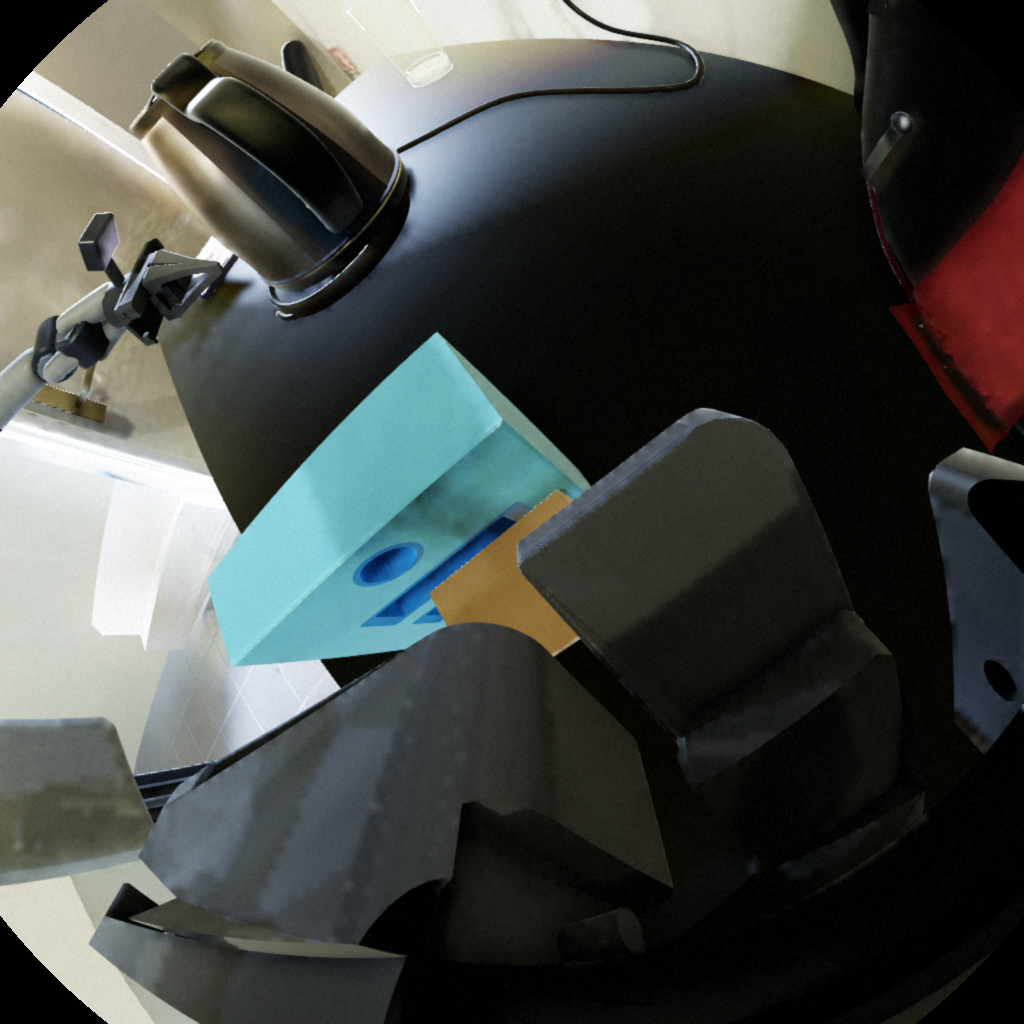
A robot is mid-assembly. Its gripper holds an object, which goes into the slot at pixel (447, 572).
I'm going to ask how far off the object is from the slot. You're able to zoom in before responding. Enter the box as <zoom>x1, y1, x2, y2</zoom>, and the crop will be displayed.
<zoom>330, 320, 730, 720</zoom>
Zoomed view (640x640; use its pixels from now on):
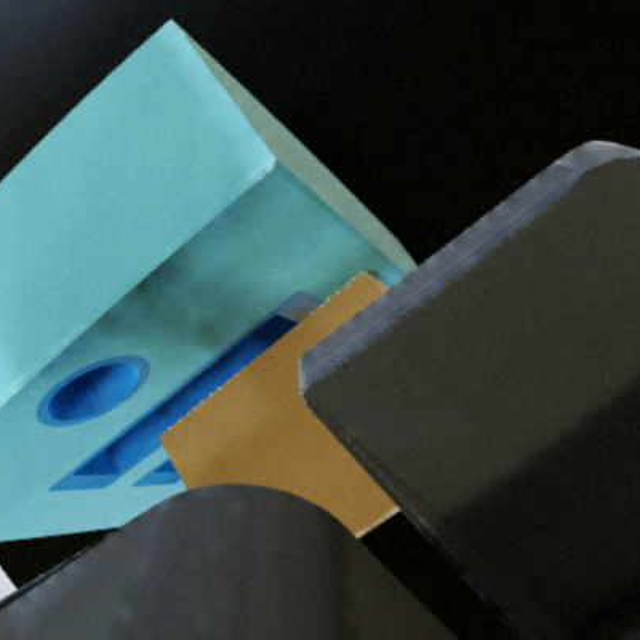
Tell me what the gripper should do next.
Move the object 16.6 mm to the left and 4.7 mm away from the viewer. Then slide it straight in.
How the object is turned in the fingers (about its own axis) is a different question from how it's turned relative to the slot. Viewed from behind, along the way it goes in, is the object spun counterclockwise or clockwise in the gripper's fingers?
counterclockwise
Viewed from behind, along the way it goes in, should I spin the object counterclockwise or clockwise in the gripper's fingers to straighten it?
clockwise
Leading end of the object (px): (269, 361)
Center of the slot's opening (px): (187, 403)
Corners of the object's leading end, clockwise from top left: (155, 436), (362, 269), (386, 283), (193, 437)
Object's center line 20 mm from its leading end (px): (329, 455)
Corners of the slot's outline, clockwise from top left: (71, 475), (275, 313), (310, 327), (119, 474)
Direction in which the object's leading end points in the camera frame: [-0.52, -0.77, 0.37]
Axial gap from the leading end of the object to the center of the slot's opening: 2.5 mm
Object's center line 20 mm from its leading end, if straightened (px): (328, 456)
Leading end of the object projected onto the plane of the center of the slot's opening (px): (262, 350)
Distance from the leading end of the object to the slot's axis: 17.2 mm
